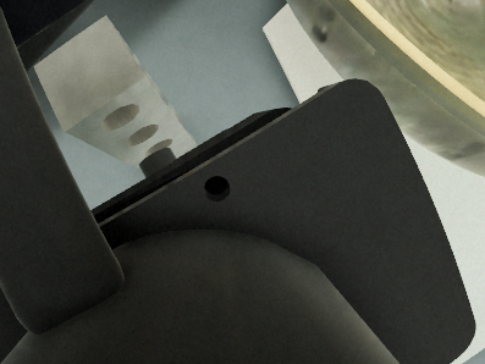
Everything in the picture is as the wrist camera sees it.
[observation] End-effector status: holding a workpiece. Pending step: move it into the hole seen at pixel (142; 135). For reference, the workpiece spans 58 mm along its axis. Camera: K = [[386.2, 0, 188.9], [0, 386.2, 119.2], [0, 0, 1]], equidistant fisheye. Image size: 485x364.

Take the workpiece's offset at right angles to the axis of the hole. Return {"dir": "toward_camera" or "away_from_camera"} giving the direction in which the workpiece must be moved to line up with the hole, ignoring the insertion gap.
{"dir": "away_from_camera"}
